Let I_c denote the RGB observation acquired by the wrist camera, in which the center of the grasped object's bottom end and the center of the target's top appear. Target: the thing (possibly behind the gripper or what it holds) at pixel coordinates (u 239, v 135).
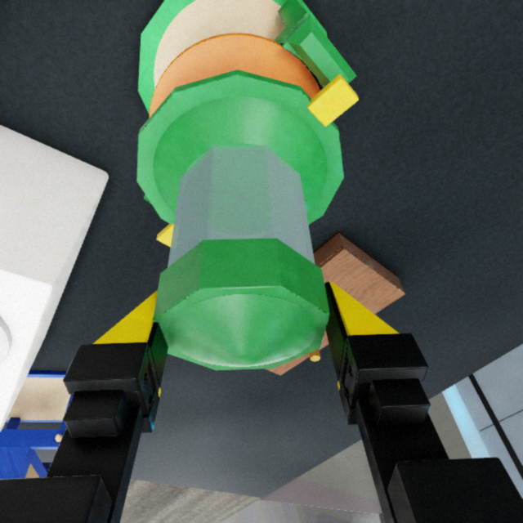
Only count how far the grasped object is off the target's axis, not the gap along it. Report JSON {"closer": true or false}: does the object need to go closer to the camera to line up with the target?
{"closer": true}
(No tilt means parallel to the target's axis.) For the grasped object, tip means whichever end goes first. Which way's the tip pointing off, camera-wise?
Toward the camera.
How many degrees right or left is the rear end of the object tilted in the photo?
1.6° left.
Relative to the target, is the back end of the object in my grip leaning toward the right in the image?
No
